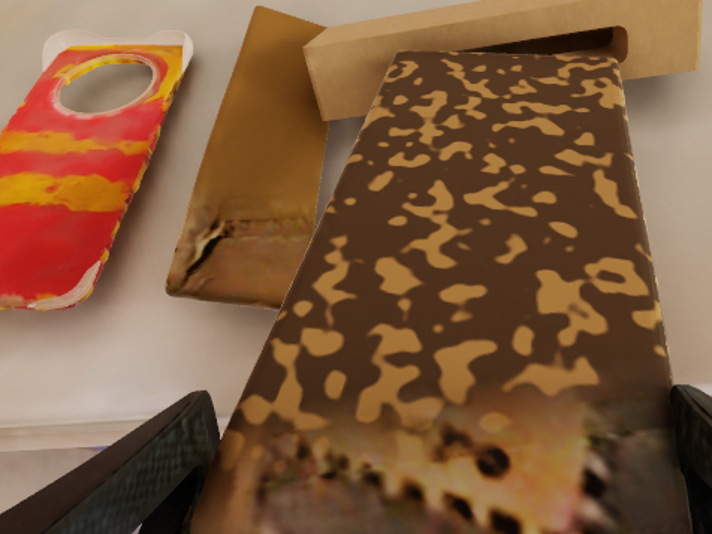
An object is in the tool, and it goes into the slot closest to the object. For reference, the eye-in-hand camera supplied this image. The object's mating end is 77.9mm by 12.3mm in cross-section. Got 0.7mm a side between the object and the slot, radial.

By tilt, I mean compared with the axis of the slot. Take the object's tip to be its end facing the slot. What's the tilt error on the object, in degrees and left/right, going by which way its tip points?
7° right
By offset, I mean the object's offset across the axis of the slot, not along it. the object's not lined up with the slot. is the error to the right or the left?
to the left
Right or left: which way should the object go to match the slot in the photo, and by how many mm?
Right, 3.7 mm
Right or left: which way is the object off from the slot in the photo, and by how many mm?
Left, 3.7 mm
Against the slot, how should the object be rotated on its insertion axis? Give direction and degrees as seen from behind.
Anticlockwise 9°
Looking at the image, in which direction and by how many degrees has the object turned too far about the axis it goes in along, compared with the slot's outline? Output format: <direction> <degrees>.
clockwise 9
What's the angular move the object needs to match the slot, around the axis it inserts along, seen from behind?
9 degrees counterclockwise
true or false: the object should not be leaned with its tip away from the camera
false
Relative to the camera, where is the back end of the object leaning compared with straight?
Away from the camera
